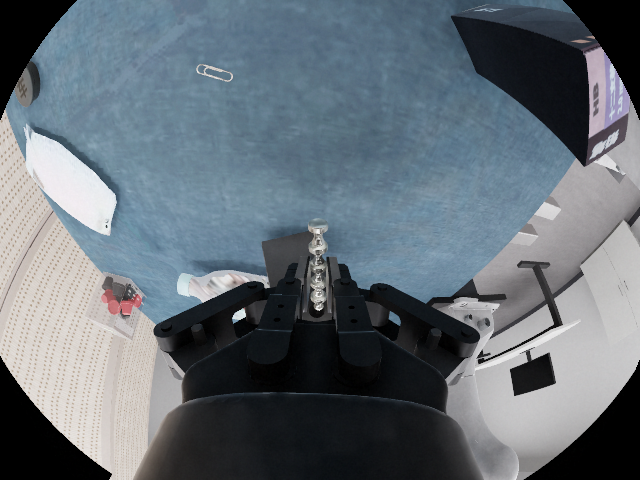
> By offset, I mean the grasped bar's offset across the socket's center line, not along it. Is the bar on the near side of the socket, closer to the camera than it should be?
No
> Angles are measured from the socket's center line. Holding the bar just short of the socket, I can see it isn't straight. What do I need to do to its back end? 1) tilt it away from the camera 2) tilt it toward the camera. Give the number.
2
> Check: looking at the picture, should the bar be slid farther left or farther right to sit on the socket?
Farther left
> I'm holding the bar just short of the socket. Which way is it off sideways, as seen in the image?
Right.
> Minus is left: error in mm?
2 mm
